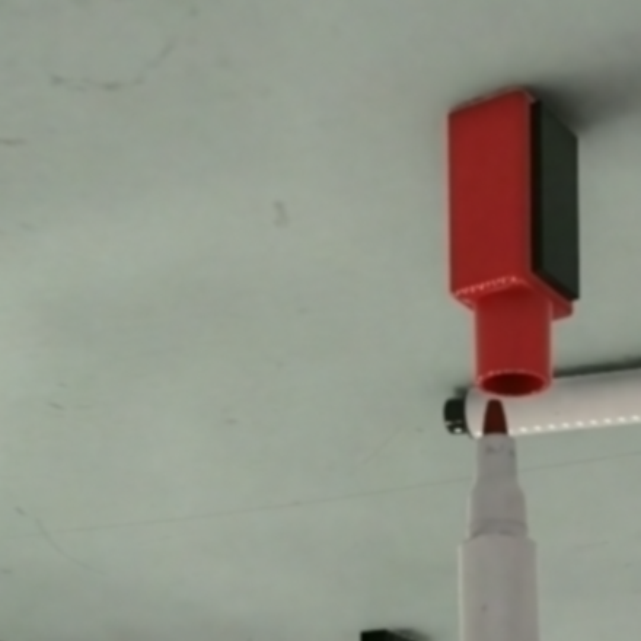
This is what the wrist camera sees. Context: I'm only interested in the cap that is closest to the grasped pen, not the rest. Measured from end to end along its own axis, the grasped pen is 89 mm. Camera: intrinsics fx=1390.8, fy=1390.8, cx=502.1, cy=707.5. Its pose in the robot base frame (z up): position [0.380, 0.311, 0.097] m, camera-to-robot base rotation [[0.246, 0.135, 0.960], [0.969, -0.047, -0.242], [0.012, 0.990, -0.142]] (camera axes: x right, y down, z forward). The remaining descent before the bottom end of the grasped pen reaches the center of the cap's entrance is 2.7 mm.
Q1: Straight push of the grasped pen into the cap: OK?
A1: Not yet. Tilt the grasped pen's tail end 5° further from the camera, pivoting on its leading end. Shift the grasped pen 0.0023 m to the right and 0.0018 m further from the camera. Then push it straight in.
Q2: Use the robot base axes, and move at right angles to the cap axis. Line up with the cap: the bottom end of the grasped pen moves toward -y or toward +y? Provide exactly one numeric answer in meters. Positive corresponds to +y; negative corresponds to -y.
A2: +0.0018
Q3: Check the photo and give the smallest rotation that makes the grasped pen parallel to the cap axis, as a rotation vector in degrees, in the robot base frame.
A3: [2, 4, 0]
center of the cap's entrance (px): [513, 384]
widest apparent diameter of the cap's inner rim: 62 px
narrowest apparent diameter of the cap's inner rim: 23 px
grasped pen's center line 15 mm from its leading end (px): [497, 520]
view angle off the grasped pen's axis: 65°
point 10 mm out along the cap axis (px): [514, 465]
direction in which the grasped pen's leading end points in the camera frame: [-0.03, -0.97, 0.22]
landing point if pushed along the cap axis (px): [494, 378]
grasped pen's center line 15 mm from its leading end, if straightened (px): [495, 524]
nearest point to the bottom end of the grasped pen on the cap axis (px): [513, 405]
